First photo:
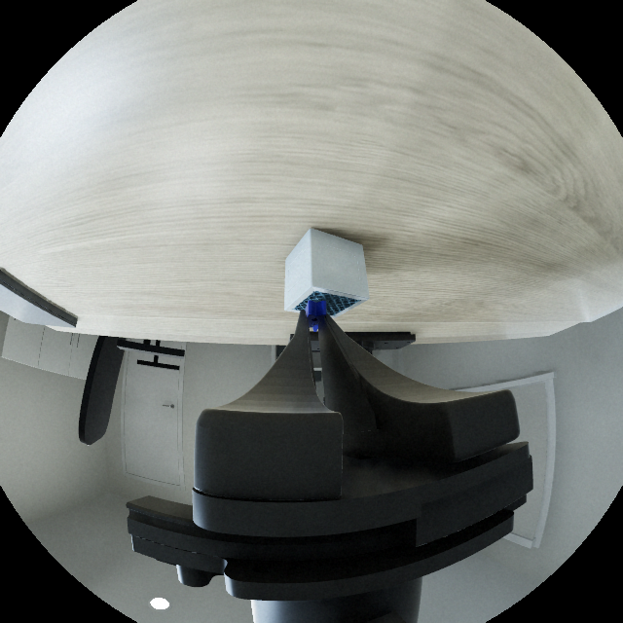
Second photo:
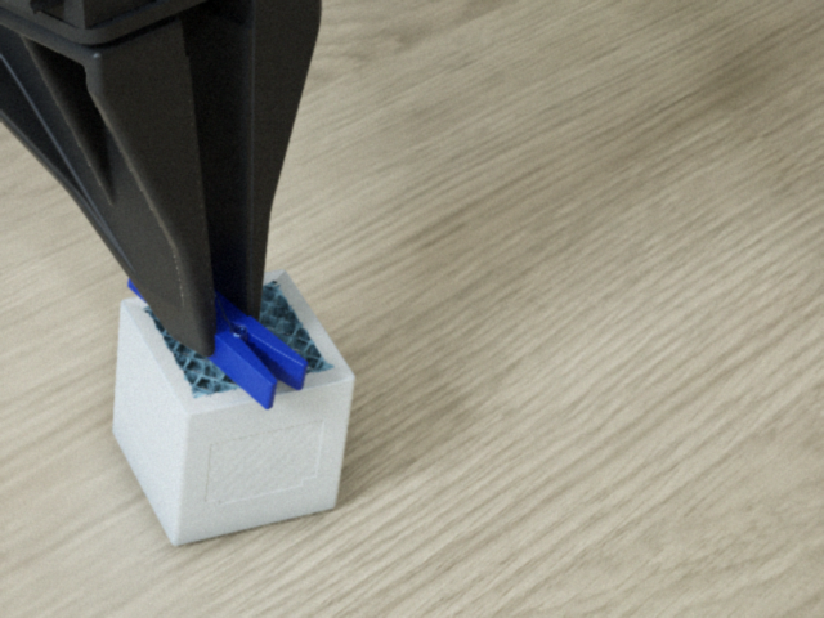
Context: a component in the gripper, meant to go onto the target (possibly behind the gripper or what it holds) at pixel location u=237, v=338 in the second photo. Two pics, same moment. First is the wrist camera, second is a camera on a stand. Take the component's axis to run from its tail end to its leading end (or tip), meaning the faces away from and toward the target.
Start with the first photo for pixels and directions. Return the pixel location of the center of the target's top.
[325, 304]

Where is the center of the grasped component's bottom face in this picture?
[312, 311]

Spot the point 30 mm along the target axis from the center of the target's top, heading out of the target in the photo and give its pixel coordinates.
[327, 353]

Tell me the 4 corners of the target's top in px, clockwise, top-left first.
[283, 310], [311, 285], [371, 298], [335, 318]

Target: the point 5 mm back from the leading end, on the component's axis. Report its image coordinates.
[311, 319]

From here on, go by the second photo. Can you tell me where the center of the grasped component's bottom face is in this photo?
[211, 339]

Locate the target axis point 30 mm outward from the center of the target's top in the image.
[249, 226]

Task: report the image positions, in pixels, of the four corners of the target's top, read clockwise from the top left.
[117, 298], [285, 266], [359, 378], [184, 416]

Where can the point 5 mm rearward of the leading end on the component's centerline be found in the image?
[214, 321]

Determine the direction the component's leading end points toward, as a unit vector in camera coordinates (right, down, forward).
[-0.18, 0.72, 0.67]

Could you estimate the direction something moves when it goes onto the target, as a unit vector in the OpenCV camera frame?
[-0.13, 0.77, 0.62]

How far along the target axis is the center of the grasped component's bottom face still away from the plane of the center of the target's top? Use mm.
4 mm

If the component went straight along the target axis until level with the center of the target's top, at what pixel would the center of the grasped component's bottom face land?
[209, 354]

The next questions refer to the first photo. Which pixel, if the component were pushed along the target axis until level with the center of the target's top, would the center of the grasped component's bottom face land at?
[311, 304]

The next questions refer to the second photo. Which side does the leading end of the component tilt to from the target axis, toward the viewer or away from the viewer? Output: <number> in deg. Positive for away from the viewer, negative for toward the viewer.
+4

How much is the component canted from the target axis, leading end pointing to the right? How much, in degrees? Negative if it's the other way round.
-3

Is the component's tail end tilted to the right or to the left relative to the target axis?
right

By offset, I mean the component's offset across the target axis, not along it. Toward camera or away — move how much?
6 mm away from the camera.

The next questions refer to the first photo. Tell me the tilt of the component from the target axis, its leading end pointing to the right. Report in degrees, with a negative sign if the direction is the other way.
+2

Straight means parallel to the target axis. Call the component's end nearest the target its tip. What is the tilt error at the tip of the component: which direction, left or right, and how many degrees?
Right, 2°

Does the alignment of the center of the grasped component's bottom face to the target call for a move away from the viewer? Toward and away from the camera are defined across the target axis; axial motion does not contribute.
yes

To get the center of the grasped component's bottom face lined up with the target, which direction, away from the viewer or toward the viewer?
away

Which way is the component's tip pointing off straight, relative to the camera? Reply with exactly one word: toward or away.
toward

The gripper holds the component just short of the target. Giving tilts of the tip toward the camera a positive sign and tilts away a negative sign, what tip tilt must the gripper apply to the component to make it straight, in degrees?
-4°
